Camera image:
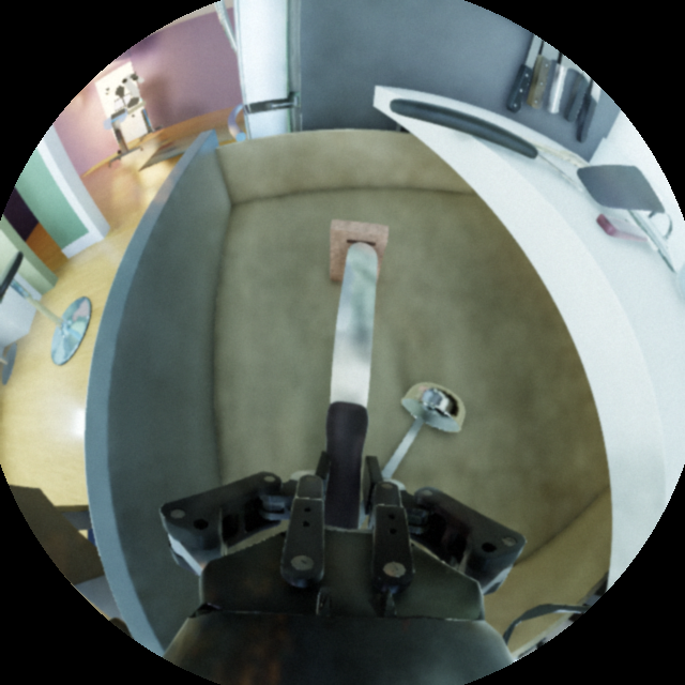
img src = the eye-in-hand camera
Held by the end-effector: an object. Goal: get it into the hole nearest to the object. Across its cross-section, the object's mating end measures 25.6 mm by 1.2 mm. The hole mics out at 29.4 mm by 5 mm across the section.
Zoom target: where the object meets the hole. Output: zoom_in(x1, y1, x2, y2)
zoom_in(300, 210, 430, 340)
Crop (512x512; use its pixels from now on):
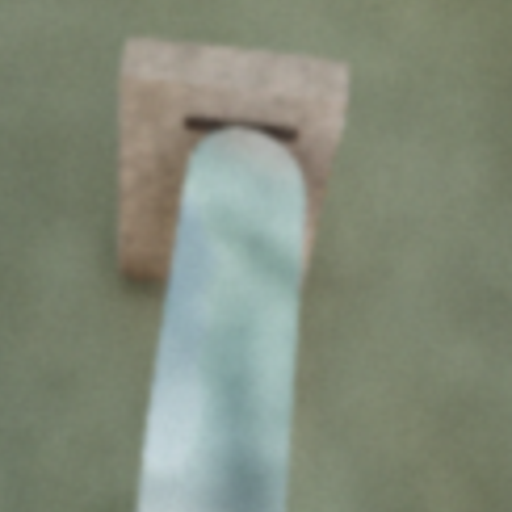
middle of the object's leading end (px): (251, 130)
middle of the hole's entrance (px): (242, 129)
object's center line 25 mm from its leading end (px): (244, 202)
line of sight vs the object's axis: 42°
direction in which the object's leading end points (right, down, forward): [0.12, -0.90, 0.43]
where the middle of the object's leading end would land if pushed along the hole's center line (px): (252, 122)
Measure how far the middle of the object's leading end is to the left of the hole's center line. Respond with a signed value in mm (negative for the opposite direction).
-2.4
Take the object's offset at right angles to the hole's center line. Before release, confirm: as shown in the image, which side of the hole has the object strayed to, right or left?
Right
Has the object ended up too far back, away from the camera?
No
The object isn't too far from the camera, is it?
No, it isn't.
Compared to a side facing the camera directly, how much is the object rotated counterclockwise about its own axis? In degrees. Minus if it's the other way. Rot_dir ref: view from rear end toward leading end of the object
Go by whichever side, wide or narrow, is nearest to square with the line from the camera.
-12
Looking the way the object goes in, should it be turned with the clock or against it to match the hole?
Against it
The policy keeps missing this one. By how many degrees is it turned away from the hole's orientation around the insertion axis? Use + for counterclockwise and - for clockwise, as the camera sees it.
-10°
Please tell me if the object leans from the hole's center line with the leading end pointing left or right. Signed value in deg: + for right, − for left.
1
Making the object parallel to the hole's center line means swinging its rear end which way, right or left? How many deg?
right, 1°
